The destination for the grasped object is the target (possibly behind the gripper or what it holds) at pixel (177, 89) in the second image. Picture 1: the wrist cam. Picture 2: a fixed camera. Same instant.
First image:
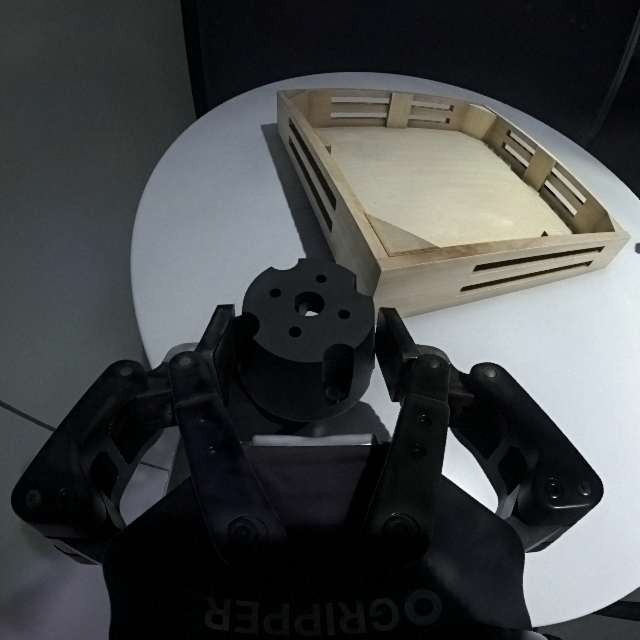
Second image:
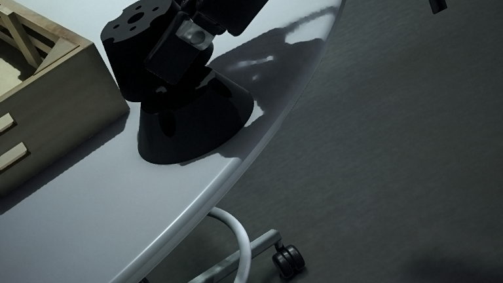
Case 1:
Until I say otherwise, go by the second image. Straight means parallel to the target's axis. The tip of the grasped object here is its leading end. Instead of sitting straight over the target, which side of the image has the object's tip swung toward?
Right
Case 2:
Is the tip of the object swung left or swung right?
It's swung right.
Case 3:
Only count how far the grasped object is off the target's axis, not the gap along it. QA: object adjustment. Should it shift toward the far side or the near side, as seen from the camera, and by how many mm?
Near side, 25.8 mm
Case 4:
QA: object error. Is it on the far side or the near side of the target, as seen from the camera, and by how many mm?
Far side, 25.8 mm
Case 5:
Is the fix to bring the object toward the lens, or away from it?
Toward the lens, 25.8 mm.
